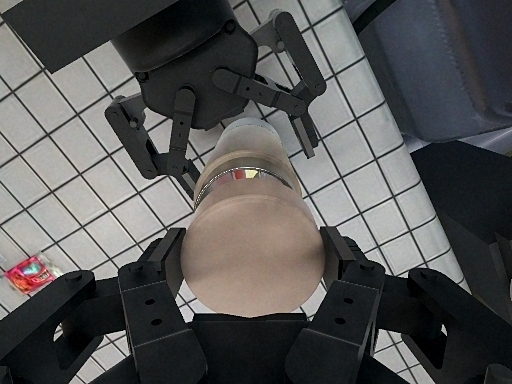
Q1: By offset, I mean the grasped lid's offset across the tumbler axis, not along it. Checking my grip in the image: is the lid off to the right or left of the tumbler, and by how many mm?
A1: Right, 3.1 mm

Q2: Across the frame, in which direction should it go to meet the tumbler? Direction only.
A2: left

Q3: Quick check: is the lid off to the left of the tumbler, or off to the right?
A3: It's off to the right.

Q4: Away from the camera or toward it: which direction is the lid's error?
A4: Away from the camera.

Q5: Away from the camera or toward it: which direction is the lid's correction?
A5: Toward the camera.

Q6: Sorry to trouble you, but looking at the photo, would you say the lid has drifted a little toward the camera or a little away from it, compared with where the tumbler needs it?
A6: away
